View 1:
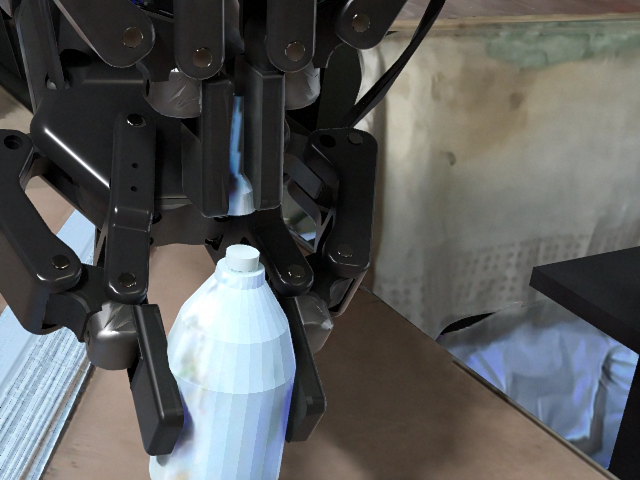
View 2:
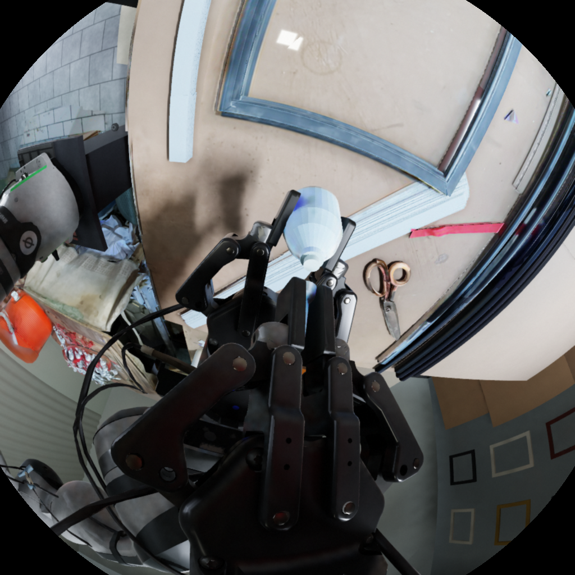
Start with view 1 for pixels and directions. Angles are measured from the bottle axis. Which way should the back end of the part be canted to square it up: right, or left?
It should be canted right.
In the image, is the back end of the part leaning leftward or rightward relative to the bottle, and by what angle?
Leftward, 3°
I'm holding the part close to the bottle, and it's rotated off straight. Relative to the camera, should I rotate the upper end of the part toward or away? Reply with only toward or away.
toward
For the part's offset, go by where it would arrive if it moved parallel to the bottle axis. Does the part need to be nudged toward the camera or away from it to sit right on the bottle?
Toward it
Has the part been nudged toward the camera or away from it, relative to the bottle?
Away from it
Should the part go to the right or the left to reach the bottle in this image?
The right
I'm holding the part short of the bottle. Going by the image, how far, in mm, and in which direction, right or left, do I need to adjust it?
4 mm, right
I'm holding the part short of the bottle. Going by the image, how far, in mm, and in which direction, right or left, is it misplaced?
4 mm, left
